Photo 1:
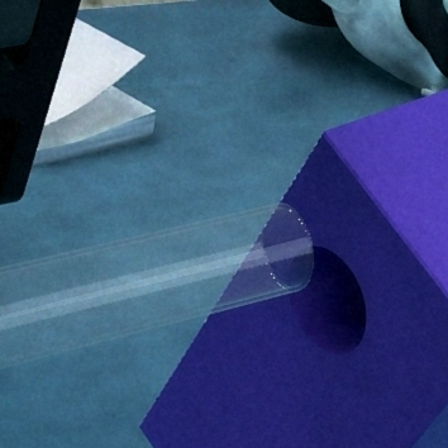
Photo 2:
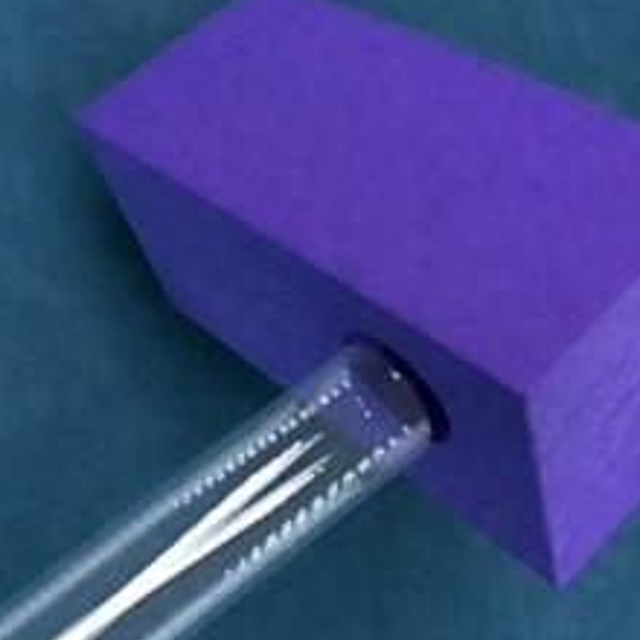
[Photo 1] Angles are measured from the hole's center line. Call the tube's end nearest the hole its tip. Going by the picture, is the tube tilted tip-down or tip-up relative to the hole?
tip-down

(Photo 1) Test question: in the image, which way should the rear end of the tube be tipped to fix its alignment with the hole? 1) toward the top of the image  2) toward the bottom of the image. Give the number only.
2

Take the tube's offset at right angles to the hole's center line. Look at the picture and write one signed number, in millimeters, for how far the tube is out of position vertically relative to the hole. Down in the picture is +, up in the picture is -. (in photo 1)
-14.0 mm

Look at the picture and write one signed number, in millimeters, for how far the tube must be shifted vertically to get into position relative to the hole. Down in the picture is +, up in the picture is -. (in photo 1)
+14.0 mm

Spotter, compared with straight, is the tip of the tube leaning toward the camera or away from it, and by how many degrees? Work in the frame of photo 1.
Toward the camera, 4°

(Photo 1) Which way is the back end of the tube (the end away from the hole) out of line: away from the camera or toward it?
Away from the camera

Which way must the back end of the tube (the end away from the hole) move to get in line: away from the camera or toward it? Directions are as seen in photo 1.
Toward it
